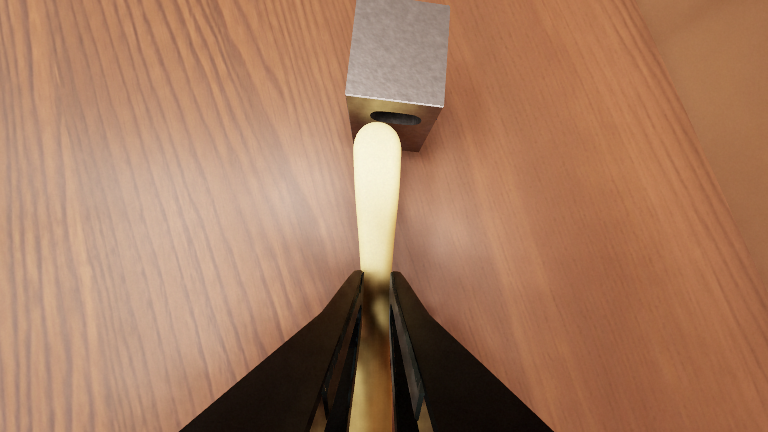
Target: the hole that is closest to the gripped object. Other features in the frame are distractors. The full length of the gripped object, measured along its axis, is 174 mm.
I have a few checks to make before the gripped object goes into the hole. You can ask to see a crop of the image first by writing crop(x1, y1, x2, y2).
crop(260, 70, 470, 280)
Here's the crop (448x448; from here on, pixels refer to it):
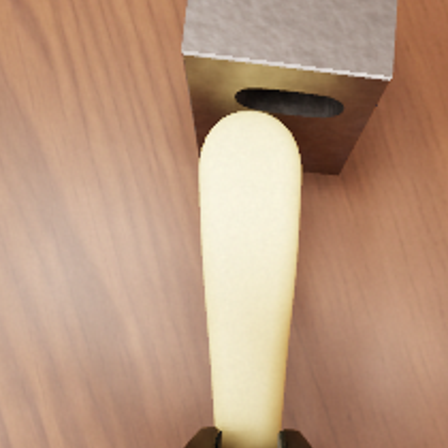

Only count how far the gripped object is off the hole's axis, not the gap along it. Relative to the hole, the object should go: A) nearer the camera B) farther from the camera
A

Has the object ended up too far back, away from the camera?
Yes

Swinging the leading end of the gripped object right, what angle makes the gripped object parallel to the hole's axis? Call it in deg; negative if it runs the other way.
5

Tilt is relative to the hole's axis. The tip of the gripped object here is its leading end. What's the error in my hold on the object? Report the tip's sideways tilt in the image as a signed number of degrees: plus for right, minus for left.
-5°
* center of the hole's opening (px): (289,103)
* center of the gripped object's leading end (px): (250,113)
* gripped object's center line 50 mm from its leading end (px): (250,337)
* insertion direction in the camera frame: [0.09, -0.99, 0.12]
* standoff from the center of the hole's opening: 0.2 mm
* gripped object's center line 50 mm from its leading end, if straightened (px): (227,336)
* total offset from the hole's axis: 10.0 mm
